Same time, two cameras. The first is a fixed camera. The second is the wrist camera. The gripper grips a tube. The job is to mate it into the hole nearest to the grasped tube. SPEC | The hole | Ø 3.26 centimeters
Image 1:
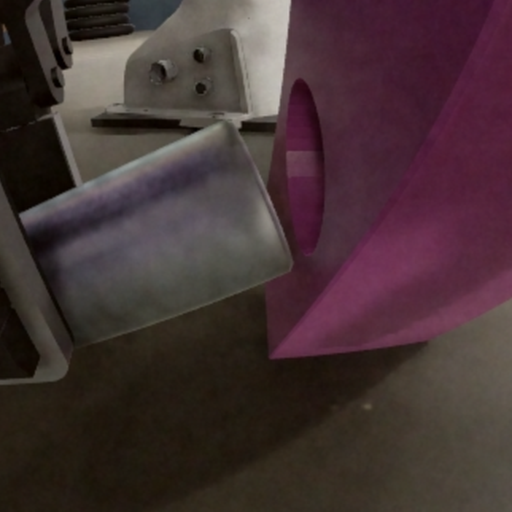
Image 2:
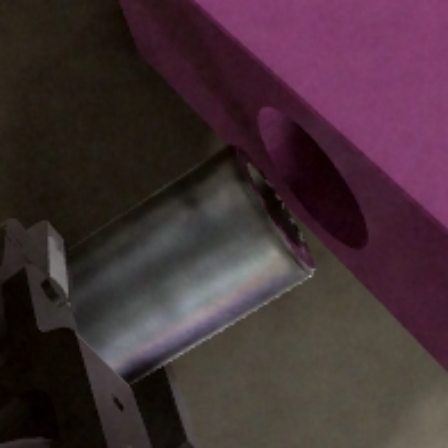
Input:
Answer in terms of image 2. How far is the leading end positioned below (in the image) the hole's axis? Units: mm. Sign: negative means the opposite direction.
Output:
0.3
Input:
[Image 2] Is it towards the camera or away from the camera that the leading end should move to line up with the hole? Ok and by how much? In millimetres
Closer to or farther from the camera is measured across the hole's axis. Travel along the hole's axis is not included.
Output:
Towards, 4.4 mm
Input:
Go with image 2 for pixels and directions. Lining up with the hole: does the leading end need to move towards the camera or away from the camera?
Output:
Towards
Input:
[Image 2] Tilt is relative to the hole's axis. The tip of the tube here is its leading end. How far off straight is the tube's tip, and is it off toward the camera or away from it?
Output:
21°, toward the camera
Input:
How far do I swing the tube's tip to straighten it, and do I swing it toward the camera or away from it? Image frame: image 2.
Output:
21°, away from the camera
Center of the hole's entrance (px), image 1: (302,167)
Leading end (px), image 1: (263,192)
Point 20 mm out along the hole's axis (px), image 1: (195,172)
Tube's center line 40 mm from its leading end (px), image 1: (74,270)
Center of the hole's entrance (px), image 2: (310,179)
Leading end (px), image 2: (275,206)
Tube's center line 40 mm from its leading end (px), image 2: (110,309)
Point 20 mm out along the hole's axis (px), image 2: (226,240)
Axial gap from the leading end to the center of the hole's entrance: 7.6 mm
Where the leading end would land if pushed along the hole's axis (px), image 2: (306,184)
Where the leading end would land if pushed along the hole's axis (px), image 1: (303,190)
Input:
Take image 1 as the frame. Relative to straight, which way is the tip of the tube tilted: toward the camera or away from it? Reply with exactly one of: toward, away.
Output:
toward
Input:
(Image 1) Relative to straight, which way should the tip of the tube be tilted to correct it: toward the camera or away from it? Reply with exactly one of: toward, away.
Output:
away
